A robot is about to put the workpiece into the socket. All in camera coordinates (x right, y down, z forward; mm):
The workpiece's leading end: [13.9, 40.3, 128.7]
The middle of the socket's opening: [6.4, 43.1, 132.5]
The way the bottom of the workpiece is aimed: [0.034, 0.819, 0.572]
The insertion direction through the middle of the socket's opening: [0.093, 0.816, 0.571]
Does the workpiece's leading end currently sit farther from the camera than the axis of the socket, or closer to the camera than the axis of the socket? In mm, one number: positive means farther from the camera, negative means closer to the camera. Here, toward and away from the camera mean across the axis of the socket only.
-2
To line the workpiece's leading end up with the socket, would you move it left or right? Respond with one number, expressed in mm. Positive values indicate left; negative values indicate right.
8
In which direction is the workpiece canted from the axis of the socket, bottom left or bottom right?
Left
